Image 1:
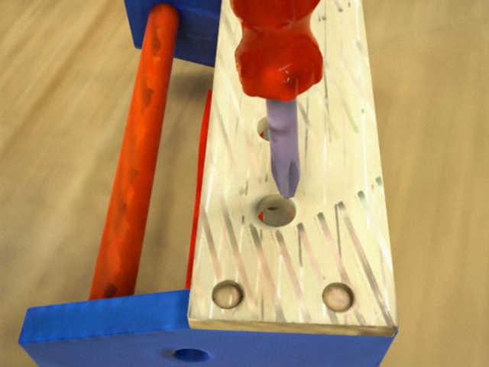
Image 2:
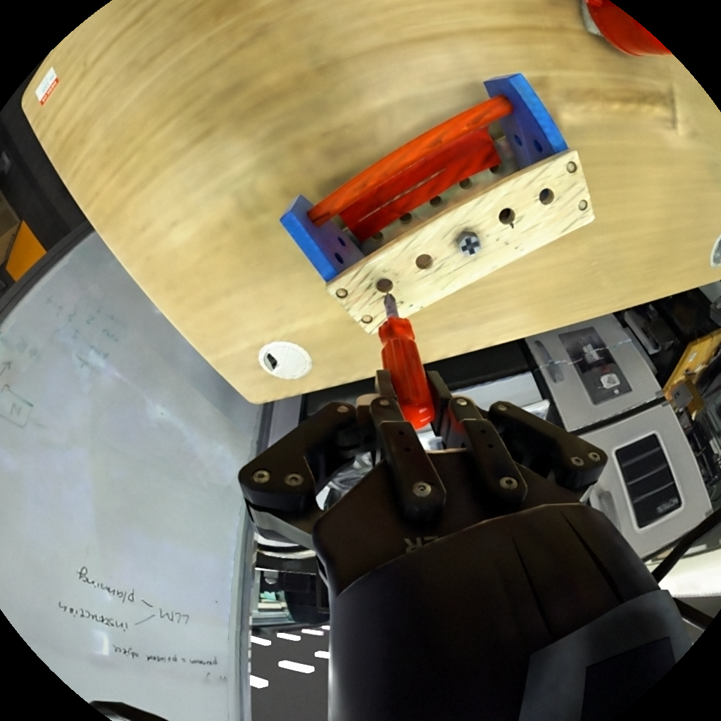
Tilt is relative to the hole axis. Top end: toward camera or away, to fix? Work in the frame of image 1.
toward
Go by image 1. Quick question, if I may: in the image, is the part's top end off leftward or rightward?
It is off 6° leftward.
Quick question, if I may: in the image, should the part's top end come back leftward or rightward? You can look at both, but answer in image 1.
It should come back 6° rightward.
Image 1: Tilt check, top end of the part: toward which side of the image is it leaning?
Left
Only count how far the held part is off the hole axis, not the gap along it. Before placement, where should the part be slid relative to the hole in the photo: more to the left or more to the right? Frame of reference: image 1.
It should be slid more to the left.
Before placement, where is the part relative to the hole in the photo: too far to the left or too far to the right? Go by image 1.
It's too far to the right.
